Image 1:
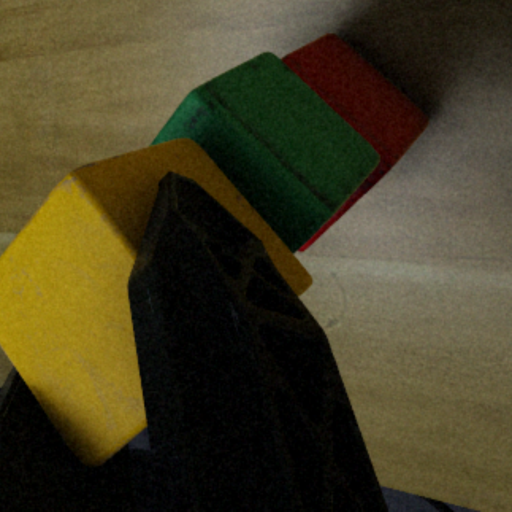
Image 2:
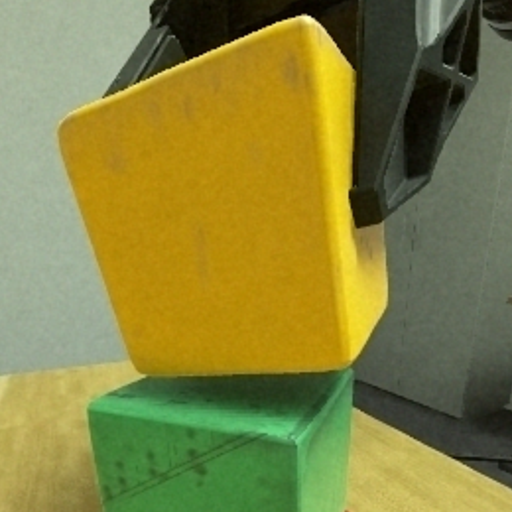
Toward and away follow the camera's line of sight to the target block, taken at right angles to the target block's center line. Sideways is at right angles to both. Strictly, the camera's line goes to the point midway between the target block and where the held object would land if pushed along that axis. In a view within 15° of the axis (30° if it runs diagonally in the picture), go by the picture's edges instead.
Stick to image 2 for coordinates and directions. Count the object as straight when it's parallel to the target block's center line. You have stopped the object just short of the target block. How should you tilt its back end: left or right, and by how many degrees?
Right, 10°
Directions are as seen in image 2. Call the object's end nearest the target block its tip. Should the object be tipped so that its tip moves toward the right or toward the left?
Its tip should move toward the left.
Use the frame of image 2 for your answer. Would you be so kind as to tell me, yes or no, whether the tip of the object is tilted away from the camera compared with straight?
Yes
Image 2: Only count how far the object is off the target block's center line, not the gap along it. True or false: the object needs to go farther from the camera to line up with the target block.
False
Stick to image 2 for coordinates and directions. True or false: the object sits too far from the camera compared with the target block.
True
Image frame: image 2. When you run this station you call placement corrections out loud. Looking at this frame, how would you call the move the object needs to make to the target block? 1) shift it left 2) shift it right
1
